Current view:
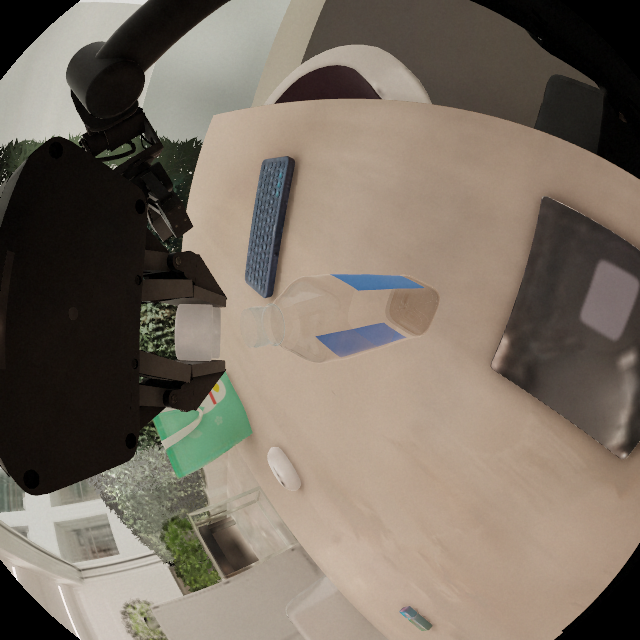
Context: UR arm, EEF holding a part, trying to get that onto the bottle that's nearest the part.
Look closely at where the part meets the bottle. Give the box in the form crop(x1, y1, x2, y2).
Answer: crop(160, 230, 320, 390)
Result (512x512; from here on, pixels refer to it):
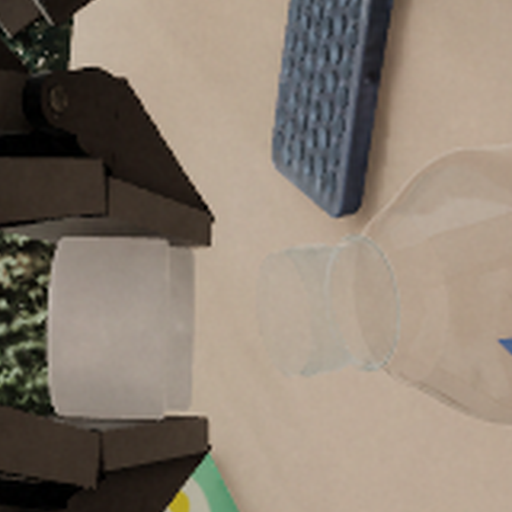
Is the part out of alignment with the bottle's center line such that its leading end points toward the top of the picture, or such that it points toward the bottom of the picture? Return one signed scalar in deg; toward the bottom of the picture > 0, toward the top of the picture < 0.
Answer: 10
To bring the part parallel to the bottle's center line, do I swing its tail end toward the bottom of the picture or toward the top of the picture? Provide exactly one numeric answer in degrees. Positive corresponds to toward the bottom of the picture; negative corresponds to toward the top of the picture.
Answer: 10
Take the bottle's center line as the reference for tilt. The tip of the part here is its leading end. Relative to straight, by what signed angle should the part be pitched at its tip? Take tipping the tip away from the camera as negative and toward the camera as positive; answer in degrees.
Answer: -16°
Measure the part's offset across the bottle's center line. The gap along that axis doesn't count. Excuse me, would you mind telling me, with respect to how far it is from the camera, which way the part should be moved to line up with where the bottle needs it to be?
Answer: Farther from the camera
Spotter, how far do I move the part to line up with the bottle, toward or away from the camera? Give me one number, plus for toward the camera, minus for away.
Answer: -8.0 mm
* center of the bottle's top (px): x=291, y=313
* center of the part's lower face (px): x=190, y=329
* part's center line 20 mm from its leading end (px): x=80, y=326
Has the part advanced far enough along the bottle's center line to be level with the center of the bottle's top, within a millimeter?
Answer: no
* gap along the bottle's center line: 24.5 mm
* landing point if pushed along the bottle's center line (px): x=309, y=312
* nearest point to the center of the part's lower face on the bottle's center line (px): x=176, y=330
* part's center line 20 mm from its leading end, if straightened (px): x=83, y=345
